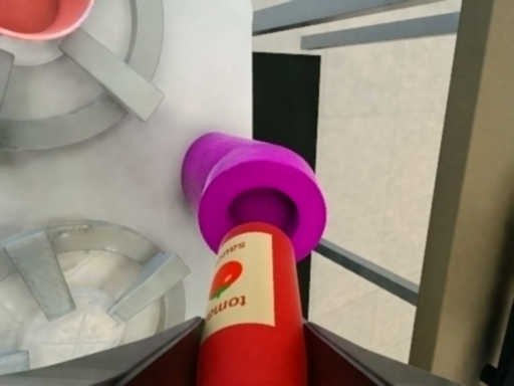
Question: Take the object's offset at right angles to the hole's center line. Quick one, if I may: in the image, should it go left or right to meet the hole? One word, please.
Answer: right
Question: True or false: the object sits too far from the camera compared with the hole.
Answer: False
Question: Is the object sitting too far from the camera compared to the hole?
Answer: No
